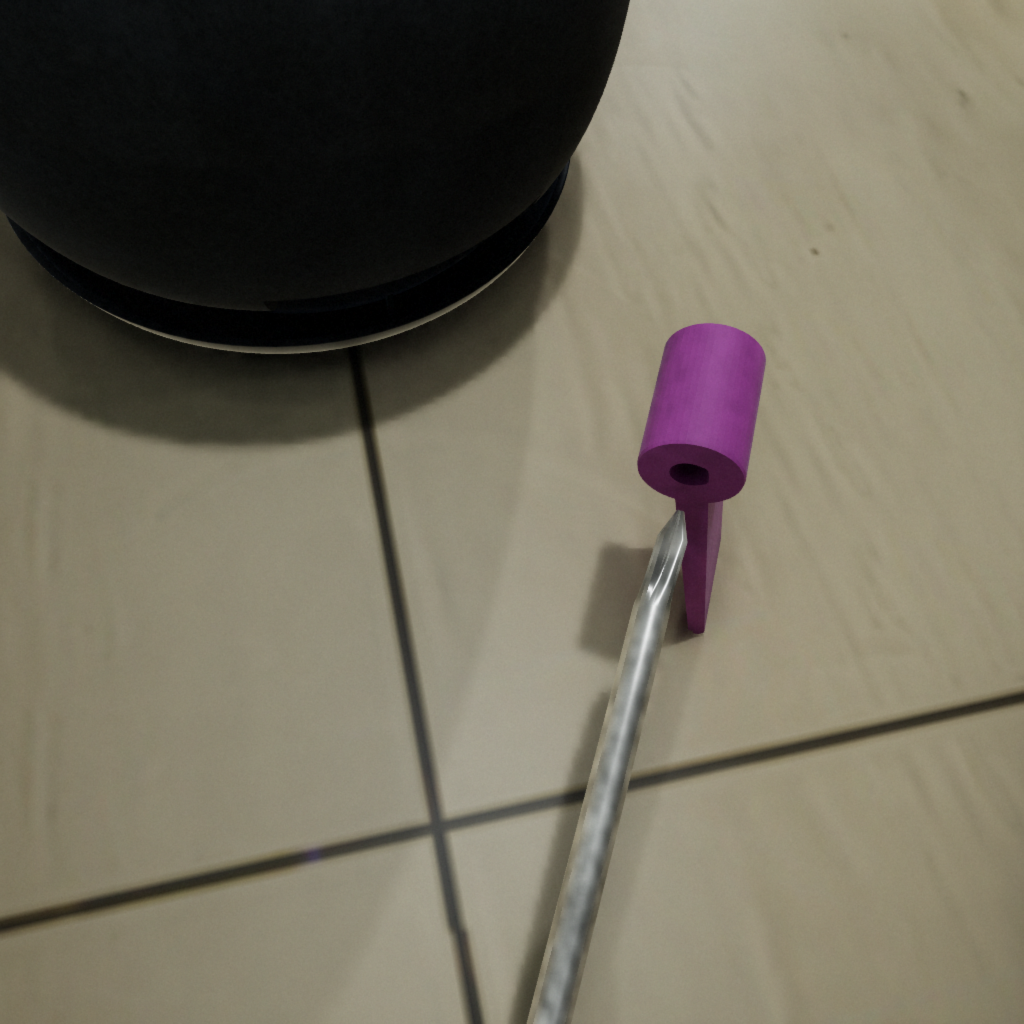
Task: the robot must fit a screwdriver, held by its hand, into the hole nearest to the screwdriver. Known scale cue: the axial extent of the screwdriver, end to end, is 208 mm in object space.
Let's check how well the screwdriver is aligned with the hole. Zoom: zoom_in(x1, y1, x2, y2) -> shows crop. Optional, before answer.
zoom_in(580, 430, 860, 710)
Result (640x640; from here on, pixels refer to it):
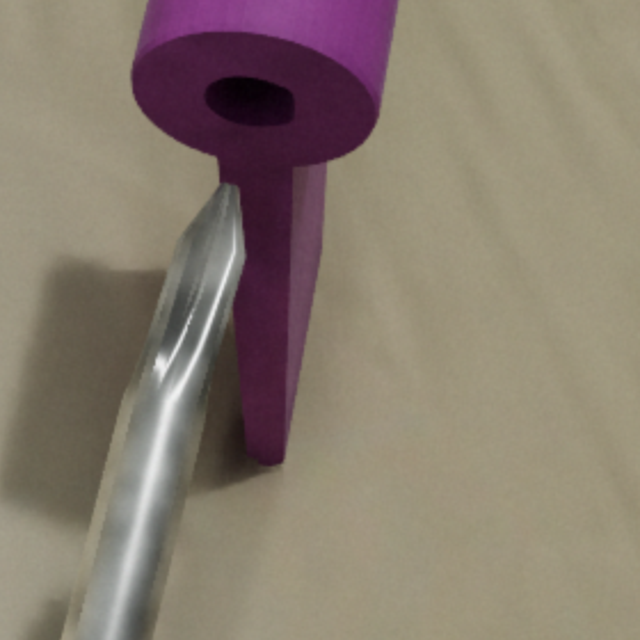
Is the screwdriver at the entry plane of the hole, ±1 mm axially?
No
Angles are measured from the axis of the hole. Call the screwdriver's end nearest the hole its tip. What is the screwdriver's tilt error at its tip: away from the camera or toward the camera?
The tip is off by 12° toward the camera.
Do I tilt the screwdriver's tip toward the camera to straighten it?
No.
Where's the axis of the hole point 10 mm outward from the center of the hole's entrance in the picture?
(226, 225)
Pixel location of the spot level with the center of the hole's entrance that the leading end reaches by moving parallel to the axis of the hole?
(246, 100)
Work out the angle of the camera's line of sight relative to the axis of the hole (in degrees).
58
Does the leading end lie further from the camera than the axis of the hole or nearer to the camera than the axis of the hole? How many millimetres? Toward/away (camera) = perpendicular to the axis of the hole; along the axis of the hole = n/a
0 mm
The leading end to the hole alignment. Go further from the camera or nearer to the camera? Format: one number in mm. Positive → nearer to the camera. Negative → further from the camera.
0
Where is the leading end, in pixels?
(228, 185)
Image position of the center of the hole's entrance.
(251, 102)
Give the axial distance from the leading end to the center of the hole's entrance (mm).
7
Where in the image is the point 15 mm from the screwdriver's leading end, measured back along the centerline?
(175, 395)
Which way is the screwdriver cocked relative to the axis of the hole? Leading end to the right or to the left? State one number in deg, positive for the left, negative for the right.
-2
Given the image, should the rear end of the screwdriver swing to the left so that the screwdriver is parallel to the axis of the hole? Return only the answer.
No
